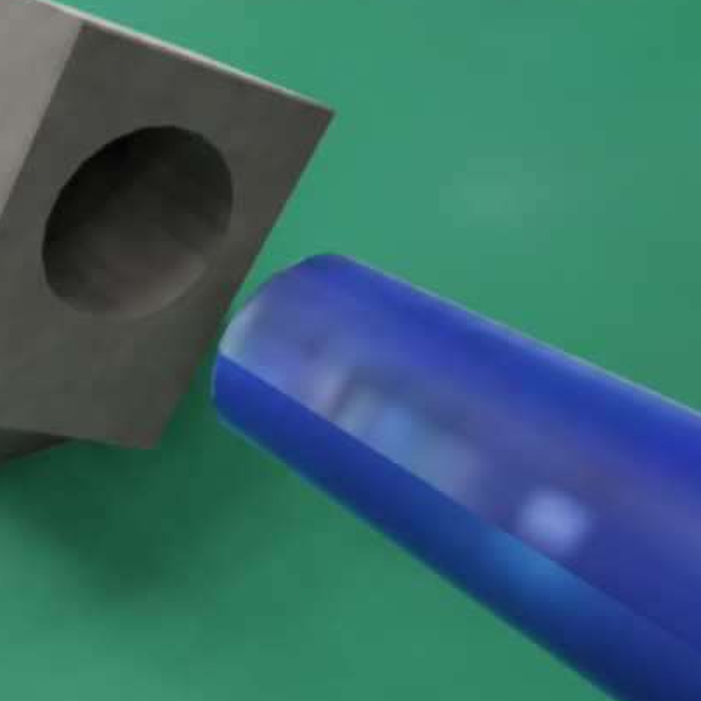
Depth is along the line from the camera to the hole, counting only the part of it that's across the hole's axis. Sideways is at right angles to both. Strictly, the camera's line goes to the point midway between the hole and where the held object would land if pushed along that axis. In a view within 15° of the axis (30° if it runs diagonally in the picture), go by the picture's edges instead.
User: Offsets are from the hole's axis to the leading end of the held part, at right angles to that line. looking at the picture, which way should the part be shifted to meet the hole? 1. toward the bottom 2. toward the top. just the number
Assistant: 2
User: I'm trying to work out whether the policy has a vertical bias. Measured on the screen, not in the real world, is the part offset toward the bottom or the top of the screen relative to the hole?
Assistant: Bottom
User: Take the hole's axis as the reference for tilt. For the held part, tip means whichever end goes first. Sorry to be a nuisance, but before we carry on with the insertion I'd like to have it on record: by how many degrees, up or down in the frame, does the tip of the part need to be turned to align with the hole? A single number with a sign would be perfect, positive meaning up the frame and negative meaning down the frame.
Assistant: +6°
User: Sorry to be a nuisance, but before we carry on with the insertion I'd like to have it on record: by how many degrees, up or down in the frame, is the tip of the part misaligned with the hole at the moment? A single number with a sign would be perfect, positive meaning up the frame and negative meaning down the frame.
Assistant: -6°
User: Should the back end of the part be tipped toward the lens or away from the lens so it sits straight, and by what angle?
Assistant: Toward the lens, 10°
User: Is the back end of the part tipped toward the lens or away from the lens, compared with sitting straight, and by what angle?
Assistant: Away from the lens, 10°
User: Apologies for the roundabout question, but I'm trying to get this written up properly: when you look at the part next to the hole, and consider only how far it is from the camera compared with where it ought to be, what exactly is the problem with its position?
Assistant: It's too far from the camera
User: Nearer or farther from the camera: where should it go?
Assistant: nearer
